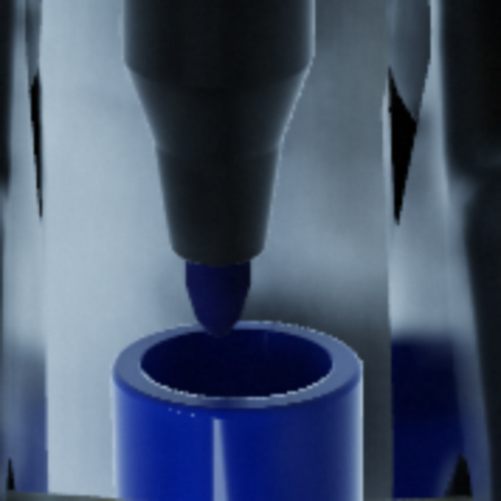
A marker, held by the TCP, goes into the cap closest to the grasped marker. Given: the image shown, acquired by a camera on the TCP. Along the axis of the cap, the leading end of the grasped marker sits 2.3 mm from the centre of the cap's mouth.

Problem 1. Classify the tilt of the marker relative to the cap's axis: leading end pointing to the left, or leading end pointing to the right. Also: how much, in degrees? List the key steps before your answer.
Leading end at (218, 334)
20 mm back along its center line: (217, 66)
If it were straight, that would be at (214, 52)
The difference has a component of 2.5 px to the right
At about 14.61 px/mm, that's 2.5 / 14.61 = 0.2 mm
Its back end leans asin(0.2 / 20) = 1° that way, so its leading end points to the left
So: 1° left
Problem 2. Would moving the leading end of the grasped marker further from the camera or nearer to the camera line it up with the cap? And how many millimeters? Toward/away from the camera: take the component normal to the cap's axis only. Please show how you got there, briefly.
Leading end at (218, 334), cap at (236, 361)
Gap along the axis ≈ 2.3 mm
Pushed straight in, it lands at (218, 367)
Its miss has a component of 5.5 px nearer to the camera
Scale that way ≈ 5.17 px/mm
Offset = 5.5 / 5.17 = 1.1 mm
So: 1.1 mm further
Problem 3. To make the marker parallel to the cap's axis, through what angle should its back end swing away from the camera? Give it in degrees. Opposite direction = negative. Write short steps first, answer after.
If it were straight, the marker would be seen about 70° from end-on
It's seen about 61° from end-on
Its back end leans 70 - 61 = 9° nearer to the camera, so its leading end points further from the camera
So: 9
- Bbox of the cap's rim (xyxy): [140, 329, 333, 398]
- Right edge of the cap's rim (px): (333, 361)
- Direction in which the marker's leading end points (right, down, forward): [0.01, 0.97, 0.23]
